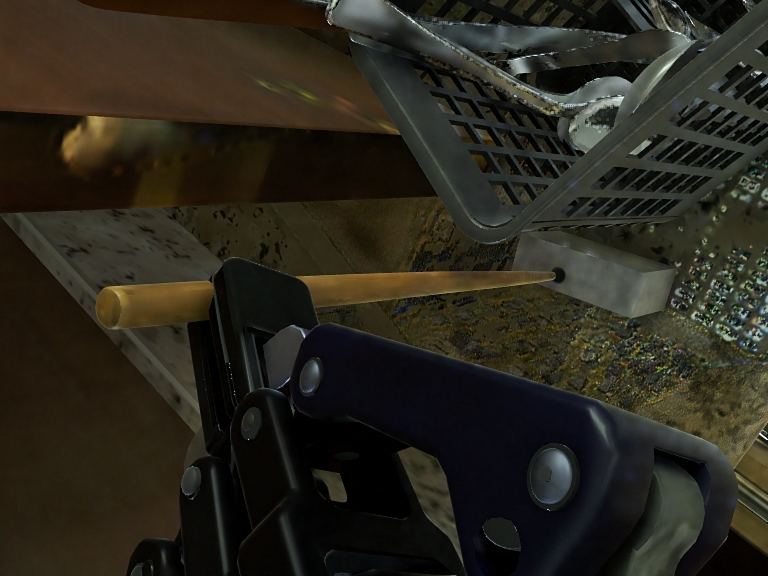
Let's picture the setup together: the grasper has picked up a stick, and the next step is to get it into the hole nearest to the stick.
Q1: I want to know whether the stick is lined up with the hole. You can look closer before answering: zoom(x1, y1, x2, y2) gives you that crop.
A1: zoom(490, 210, 590, 310)
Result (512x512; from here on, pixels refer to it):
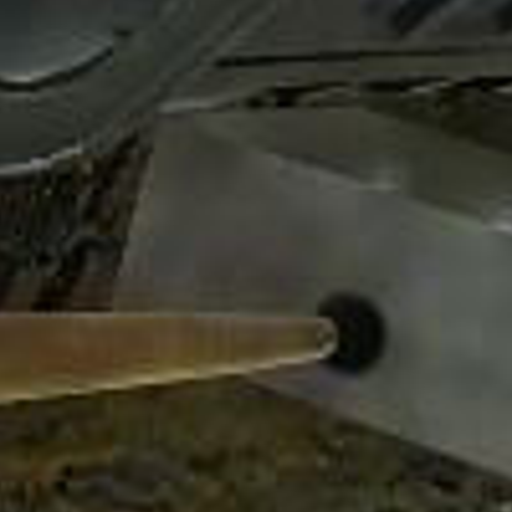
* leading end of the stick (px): [319, 336]
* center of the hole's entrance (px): [349, 335]
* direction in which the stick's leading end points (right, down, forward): [0.53, -0.04, 0.84]
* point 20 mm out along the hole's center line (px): [235, 349]
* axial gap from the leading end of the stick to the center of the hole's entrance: 1 mm
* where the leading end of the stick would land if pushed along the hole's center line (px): [326, 335]
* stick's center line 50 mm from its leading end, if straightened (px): [9, 374]
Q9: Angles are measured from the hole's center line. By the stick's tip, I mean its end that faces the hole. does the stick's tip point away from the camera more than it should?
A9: yes
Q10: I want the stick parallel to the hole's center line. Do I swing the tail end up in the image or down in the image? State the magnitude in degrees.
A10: down, 1°
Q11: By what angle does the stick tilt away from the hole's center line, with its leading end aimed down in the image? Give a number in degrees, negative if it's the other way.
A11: +1
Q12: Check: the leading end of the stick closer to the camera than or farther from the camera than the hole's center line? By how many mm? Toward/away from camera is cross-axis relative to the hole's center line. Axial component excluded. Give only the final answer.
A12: farther, 2 mm
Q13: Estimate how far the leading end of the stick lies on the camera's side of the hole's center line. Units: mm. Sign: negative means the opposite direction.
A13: -2
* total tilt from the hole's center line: 6°
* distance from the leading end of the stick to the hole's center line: 2 mm
